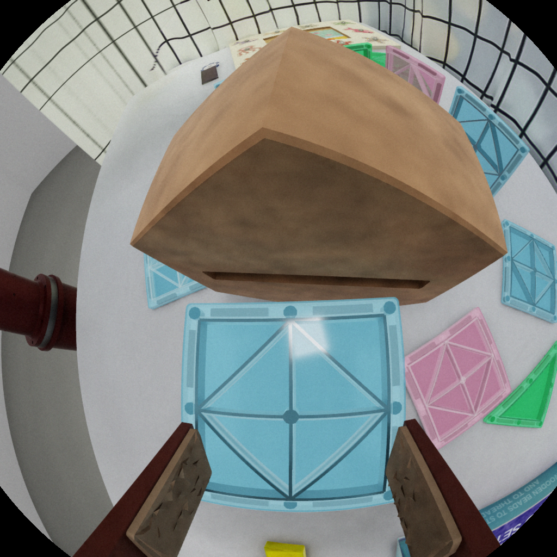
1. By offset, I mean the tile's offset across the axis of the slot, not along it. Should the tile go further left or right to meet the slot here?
right
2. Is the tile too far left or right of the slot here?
left
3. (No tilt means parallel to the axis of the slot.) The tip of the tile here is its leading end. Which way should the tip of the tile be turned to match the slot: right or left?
Right
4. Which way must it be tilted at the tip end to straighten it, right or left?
right
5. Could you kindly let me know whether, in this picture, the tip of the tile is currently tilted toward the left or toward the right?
The tip is tilted toward the left.
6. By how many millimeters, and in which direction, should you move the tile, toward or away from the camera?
1.9 mm toward the camera
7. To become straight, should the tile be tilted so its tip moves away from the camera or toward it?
It should be tilted so its tip moves toward the camera.
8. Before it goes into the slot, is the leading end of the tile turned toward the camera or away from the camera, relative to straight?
away
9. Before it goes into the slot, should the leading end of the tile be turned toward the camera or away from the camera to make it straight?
toward
